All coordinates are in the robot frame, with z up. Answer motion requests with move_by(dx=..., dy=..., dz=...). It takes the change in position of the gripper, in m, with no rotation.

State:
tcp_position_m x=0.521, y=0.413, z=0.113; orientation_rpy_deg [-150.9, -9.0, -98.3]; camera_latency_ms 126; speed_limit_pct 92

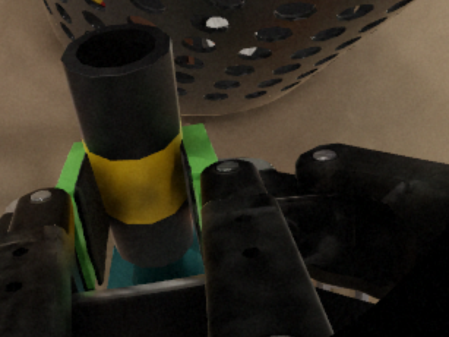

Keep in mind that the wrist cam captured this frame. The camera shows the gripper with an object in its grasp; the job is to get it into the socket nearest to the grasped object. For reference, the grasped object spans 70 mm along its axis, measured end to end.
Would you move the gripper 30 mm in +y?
move_by(dx=0.000, dy=0.030, dz=0.000)
